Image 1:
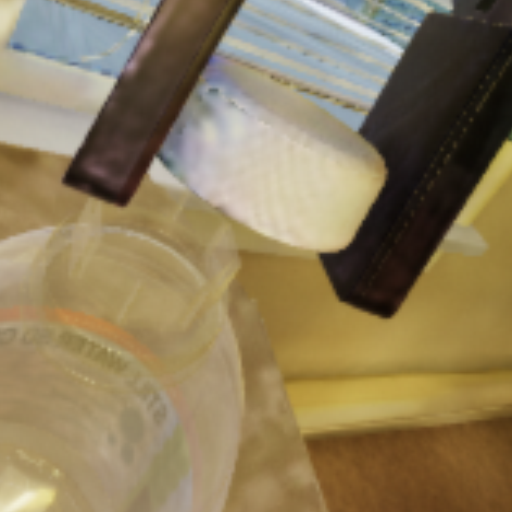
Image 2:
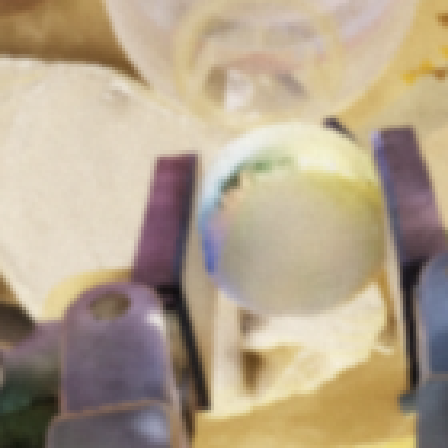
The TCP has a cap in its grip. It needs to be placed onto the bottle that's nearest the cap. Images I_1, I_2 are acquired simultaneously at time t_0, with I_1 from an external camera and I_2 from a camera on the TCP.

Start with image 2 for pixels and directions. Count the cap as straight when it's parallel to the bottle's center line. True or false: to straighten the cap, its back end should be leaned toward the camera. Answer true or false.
false
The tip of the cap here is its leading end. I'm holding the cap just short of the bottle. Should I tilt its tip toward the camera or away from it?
Toward the camera.
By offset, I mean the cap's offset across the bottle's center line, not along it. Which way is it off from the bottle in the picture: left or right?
Right
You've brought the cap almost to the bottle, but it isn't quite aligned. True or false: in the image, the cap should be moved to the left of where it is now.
True
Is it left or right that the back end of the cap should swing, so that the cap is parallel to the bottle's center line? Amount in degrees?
Left, 0.6°
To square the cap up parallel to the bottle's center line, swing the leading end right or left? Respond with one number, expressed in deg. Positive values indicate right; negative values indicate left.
0.6
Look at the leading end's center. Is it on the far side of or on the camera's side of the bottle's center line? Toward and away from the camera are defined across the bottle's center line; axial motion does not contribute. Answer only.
Far side
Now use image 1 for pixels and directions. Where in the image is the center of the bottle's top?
(169, 229)
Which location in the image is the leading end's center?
(251, 179)
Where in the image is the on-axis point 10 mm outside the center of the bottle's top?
(199, 177)
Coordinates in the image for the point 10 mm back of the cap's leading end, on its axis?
(291, 112)
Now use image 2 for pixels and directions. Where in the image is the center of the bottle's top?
(258, 105)
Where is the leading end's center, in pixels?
(292, 206)
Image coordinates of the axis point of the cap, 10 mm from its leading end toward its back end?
(293, 243)
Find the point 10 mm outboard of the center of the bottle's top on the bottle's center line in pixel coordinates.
(257, 144)
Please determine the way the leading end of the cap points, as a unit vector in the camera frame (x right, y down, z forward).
[0.00, -0.45, 0.89]
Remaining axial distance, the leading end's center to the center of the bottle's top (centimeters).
1.71 cm
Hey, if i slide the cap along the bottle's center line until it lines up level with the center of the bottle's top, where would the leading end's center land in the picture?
(290, 136)
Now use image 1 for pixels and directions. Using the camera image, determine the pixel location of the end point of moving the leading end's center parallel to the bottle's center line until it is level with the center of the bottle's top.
(192, 275)
